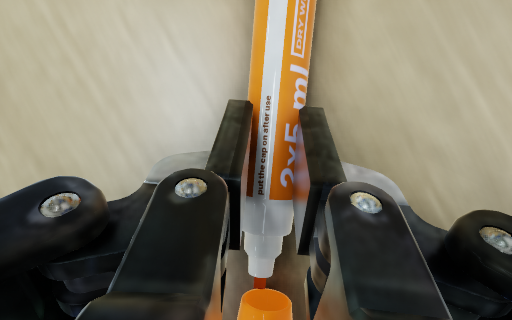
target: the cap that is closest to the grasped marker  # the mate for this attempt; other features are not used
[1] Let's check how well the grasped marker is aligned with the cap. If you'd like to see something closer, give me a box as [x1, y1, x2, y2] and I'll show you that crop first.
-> [170, 180, 310, 320]
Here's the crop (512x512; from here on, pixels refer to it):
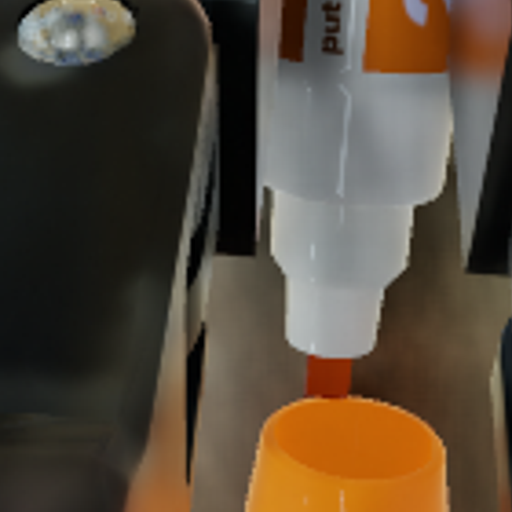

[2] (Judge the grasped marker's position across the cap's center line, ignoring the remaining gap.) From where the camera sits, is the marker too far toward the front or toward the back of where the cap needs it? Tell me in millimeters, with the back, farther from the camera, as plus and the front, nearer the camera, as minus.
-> +1.9 mm

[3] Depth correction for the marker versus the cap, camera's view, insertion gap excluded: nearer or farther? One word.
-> nearer
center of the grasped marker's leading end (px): (323, 406)
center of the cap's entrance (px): (353, 437)
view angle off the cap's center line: 64 degrees
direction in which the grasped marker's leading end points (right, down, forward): [-0.09, 1.00, 0.02]
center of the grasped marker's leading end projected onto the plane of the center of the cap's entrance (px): (322, 422)
